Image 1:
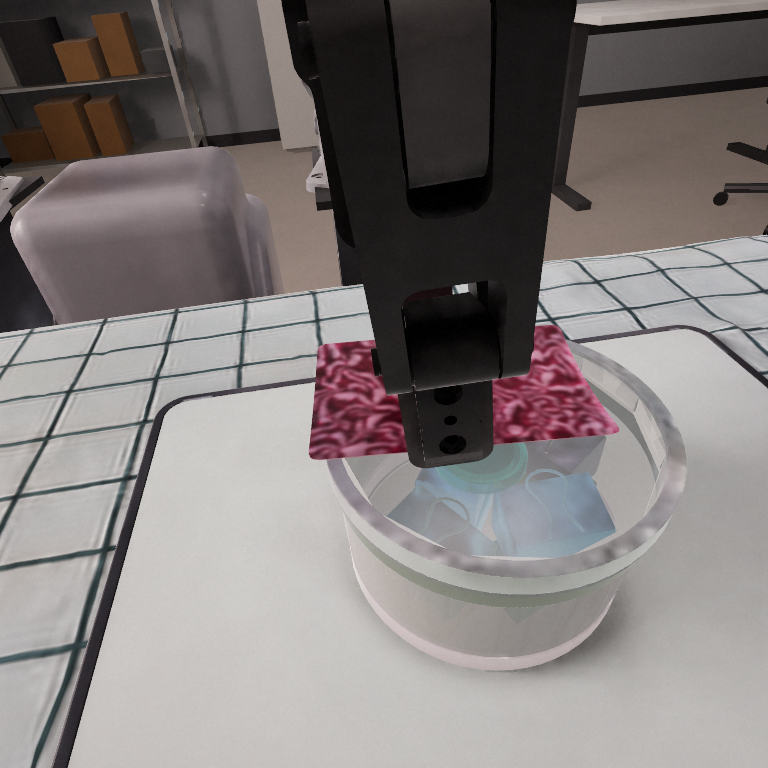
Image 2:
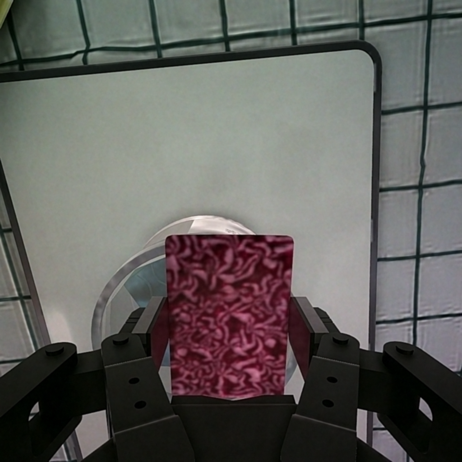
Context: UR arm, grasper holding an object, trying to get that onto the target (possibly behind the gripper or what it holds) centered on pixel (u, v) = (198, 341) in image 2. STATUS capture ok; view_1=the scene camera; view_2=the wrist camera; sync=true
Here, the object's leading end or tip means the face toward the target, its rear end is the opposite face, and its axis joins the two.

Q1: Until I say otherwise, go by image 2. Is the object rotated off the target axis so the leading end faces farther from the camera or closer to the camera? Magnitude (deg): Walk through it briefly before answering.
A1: If it were straight, the object would be seen about 31° from end-on
It's seen about 31° from end-on
Its rear end leans 31 - 31 = 0°
Final answer: 0 degrees
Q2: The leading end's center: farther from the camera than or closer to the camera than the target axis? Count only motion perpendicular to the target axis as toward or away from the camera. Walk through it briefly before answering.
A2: Image 2: leading end at x=227, y=321, target at x=198, y=341
Image 1: leading end at x=450, y=390, target at x=494, y=420
Let g be the gap along the axis, d the offset away from image 2's camera, and s the offset to the right in image 2
s ≈ 13.6 mm
In image 2 it looks -10.0 mm out along the axis: 0.56 g + 0.83 d - 0.06 s = -10.0
In image 1 it looks -14.6 mm across the axis (right is positive): 0.97 d - 0.23 s = -14.6
Solving: g = 1.1 mm, d = -11.8 mm
Final answer: Closer
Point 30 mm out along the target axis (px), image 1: x=502, y=335
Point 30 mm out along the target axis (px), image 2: x=192, y=385
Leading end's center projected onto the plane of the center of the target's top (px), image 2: x=227, y=320
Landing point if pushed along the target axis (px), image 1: x=450, y=392
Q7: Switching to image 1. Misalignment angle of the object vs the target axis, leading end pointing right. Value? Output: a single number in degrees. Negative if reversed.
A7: -1
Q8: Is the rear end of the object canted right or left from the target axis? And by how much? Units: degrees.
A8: 1 degree right
